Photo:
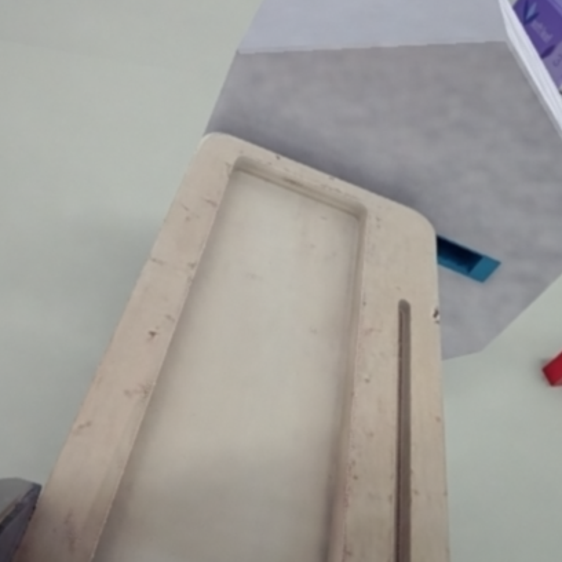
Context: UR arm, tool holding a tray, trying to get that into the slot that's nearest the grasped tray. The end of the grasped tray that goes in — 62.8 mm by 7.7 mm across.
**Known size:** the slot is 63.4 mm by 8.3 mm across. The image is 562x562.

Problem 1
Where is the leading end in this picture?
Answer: [318, 183]
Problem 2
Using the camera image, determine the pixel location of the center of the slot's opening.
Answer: [378, 223]
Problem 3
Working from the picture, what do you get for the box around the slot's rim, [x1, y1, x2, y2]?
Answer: [270, 168, 483, 274]
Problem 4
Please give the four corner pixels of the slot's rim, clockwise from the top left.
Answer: [280, 168], [483, 256], [467, 274], [270, 189]
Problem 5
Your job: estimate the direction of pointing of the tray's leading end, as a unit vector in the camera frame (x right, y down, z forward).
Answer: [0.13, -0.63, 0.77]
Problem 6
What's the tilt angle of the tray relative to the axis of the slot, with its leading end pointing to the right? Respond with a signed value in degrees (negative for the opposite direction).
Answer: -1
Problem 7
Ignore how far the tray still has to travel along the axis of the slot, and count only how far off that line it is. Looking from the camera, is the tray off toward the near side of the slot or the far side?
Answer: Near side
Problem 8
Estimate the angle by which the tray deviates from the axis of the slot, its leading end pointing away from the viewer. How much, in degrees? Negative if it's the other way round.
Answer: -1
